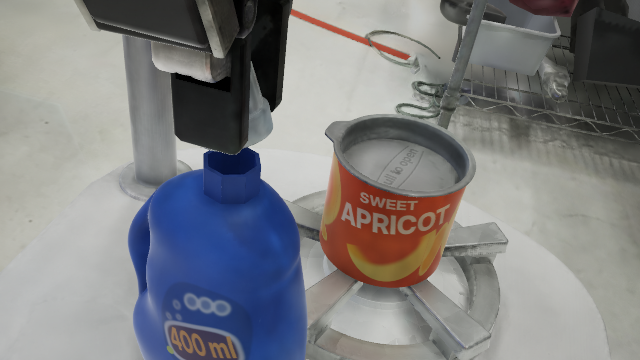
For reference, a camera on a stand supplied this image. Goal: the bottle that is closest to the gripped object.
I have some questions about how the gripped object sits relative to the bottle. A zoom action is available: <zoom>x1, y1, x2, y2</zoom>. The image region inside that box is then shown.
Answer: <zoom>180, 90, 290, 200</zoom>
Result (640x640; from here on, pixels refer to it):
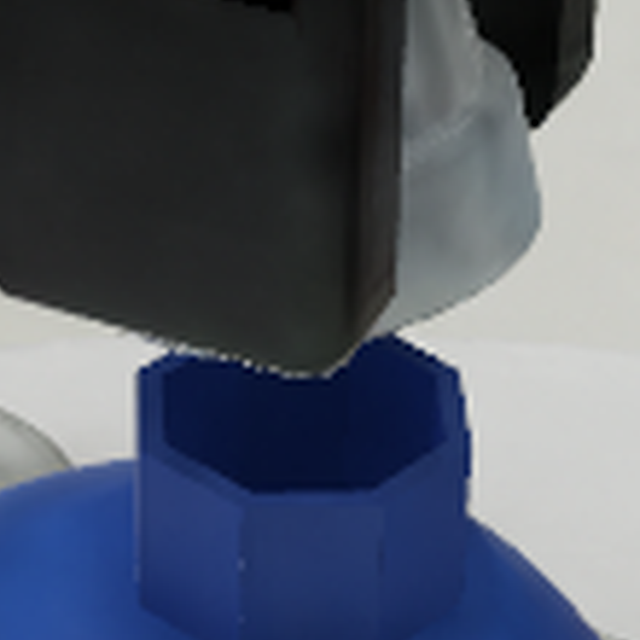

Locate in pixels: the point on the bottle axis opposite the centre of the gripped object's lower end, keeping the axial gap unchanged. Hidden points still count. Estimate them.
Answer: x=310, y=284

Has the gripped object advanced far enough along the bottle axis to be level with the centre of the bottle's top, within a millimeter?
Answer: no

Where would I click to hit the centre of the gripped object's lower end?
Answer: x=326, y=257

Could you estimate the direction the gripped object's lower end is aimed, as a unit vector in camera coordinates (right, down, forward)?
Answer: [0.15, 0.85, 0.50]

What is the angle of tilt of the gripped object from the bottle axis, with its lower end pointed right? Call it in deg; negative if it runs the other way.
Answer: 15

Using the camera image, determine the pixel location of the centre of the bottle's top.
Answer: x=305, y=407

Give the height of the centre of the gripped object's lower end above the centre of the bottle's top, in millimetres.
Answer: 8.3 mm

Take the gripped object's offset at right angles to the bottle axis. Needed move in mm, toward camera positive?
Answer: 2.8 mm

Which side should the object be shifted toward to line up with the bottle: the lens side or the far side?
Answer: the lens side

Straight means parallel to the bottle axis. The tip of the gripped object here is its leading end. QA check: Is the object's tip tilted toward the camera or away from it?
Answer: The tip is tilted 8° toward the camera.

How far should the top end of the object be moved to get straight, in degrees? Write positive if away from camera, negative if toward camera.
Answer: -8°
